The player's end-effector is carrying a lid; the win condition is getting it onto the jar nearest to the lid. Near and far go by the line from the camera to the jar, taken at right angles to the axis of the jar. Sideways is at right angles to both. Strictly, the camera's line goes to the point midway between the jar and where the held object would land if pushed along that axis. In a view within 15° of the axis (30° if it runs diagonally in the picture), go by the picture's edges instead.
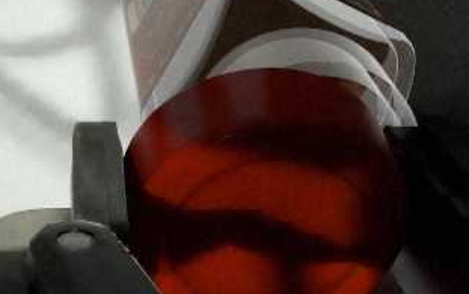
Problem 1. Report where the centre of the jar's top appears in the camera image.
[311, 162]

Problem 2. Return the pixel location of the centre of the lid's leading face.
[253, 177]

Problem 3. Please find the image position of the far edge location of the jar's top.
[346, 248]

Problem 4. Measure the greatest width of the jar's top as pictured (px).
222 px

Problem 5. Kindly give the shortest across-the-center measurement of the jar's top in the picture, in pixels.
189 px

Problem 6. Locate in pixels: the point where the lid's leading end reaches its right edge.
[383, 133]

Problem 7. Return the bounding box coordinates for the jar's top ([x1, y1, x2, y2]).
[202, 62, 420, 256]

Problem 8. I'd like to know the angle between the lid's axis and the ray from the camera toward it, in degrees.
42°

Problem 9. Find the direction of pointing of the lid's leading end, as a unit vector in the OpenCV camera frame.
[-0.03, -0.50, 0.86]

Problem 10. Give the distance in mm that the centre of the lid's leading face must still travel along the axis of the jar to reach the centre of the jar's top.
8 mm

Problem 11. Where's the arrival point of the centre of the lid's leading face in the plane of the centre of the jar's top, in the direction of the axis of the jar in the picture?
[244, 154]

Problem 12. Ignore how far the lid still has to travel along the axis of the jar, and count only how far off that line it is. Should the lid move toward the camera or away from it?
away

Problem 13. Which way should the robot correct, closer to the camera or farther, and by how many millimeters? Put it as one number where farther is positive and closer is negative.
+6 mm

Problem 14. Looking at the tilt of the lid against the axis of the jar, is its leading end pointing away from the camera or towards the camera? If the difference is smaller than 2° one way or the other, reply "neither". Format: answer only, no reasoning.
towards

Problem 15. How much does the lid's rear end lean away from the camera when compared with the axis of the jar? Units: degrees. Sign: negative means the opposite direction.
9

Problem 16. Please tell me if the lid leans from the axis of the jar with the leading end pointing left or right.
right

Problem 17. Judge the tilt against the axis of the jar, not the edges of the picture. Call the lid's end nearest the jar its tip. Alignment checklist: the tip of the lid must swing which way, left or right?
left
